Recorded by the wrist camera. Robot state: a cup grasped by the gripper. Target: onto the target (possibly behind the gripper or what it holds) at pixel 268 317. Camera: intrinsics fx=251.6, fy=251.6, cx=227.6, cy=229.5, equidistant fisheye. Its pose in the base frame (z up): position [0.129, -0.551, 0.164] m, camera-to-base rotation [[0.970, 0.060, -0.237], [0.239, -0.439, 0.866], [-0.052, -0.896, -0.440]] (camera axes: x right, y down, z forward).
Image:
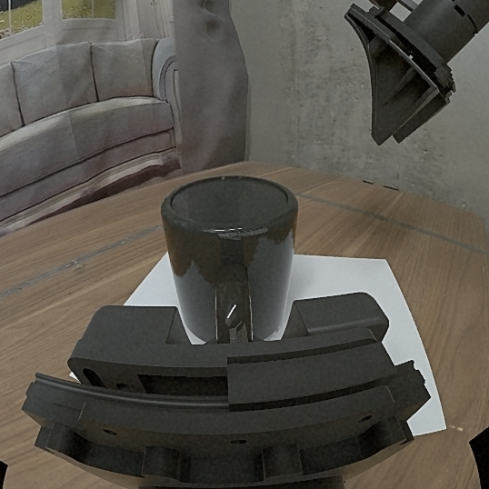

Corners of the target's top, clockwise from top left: [173, 244], [386, 259], [446, 429], [68, 375]
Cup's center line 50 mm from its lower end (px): [231, 261]
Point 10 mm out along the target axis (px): [268, 309]
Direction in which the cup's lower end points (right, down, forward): [0.04, 0.86, 0.50]
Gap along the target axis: 5.7 mm
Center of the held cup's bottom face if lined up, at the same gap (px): [268, 312]
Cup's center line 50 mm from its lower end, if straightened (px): [230, 259]
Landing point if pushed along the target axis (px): [233, 310]
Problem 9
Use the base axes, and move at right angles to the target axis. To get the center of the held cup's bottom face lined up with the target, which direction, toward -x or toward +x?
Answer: +x
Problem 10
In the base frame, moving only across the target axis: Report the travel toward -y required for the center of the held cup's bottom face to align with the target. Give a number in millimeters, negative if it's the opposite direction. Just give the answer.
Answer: 3.7
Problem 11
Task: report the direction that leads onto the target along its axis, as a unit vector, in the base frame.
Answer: [0.00, 0.00, -1.00]
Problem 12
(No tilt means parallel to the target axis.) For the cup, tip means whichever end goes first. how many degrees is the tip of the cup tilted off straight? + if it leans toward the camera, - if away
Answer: -4.1°
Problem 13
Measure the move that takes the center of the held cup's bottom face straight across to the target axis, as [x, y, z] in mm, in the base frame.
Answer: [32.0, -3.7, 0.0]
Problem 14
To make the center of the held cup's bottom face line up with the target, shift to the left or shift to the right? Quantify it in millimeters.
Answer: Right, 30.9 mm
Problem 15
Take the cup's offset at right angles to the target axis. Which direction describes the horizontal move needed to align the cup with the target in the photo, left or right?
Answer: Right
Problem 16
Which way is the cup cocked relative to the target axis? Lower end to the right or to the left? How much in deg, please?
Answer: Left, 1.1°
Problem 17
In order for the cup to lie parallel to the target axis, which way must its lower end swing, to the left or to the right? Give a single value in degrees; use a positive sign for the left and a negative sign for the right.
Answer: -1.1
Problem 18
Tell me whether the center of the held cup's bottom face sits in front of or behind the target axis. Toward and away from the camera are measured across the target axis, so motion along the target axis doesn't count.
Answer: Behind
